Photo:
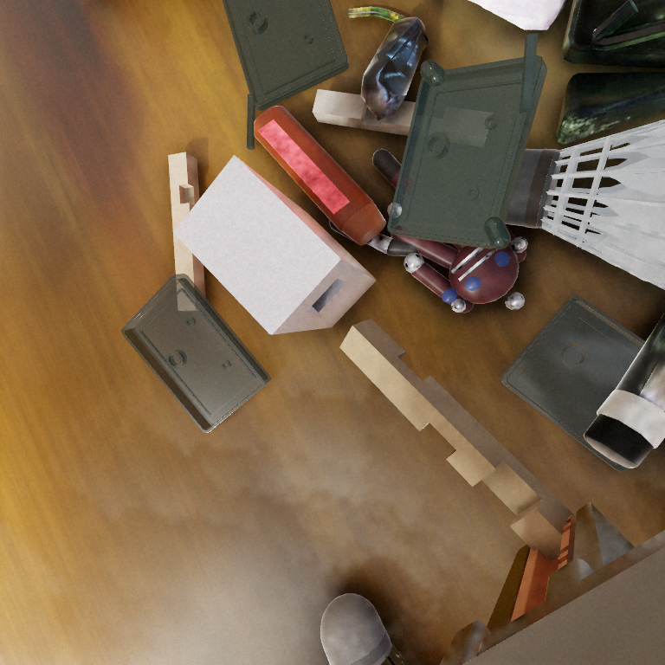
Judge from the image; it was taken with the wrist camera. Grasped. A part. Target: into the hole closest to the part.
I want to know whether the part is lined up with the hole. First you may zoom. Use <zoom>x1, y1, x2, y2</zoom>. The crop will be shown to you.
<zoom>230, 230, 430, 430</zoom>
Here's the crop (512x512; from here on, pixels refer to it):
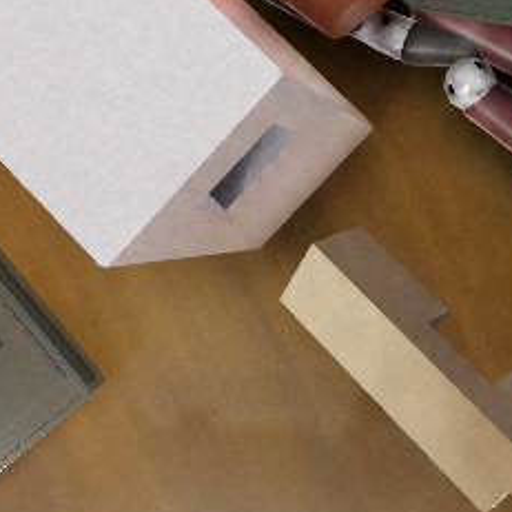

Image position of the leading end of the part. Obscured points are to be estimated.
(319, 262)

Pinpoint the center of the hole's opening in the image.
(247, 170)

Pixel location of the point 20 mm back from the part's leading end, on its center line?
(442, 386)

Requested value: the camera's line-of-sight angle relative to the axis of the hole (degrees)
77.4

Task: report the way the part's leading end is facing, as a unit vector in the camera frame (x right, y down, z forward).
[-0.65, -0.67, 0.36]

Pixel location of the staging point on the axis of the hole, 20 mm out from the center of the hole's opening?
(362, 284)

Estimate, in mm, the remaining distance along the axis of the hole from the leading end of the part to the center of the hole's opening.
15.1 mm

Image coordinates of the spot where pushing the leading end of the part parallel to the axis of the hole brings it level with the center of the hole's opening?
(229, 171)

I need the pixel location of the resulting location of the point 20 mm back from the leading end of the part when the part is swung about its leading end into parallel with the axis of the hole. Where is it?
(444, 387)

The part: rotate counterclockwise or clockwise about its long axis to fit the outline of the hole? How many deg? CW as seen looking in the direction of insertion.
28.5 deg clockwise

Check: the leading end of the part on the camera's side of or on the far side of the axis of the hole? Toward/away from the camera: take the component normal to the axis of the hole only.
camera's side

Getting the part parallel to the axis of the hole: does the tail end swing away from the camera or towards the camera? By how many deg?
12.8 deg away

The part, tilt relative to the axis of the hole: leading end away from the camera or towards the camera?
away
